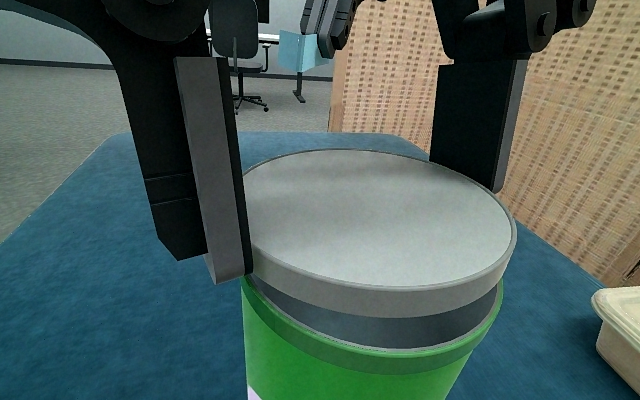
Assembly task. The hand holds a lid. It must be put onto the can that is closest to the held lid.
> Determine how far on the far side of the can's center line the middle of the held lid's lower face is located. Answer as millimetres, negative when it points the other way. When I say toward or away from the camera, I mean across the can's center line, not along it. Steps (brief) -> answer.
Lower end at (361, 213), can at (366, 236)
Gap along the axis ≈ 5.1 mm
Pushed straight on, it lands at (358, 228)
Its miss has a component of 6.0 px away from the camera
Scale that way ≈ 2.12 px/mm
Offset = 6.0 / 2.12 = 2.8 mm
Answer: 2.8

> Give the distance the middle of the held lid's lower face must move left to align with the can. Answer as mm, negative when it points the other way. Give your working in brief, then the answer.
Lower end at (361, 213), can at (366, 236)
Gap along the axis ≈ 5.1 mm
Pushed straight on, it lands at (358, 228)
Its miss has a component of 8.8 px left
Scale that way ≈ 3.7 px/mm
Offset = 8.8 / 3.7 = 2.4 mm
Answer: -2.4

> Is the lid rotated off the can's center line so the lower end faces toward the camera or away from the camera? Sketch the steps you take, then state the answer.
If it were straight, the lid would be seen about 58° from end-on
It's seen about 60° from end-on
Its upper end leans 60 - 58 = 2° away from the camera, so its lower end points toward the camera
Answer: Toward

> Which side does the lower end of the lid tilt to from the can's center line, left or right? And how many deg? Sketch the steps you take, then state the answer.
Lower end at (361, 213)
10 mm back along its center line: (365, 179)
If it were straight, that would be at (368, 180)
The difference has a component of 2.3 px left
At about 3.98 px/mm, that's 2.3 / 3.98 = 0.6 mm
Its upper end leans asin(0.6 / 10) = 3° that way, so its lower end points right
Answer: Right, 3 degrees

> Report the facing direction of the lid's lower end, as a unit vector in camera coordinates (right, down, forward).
[-0.04, 0.88, 0.47]
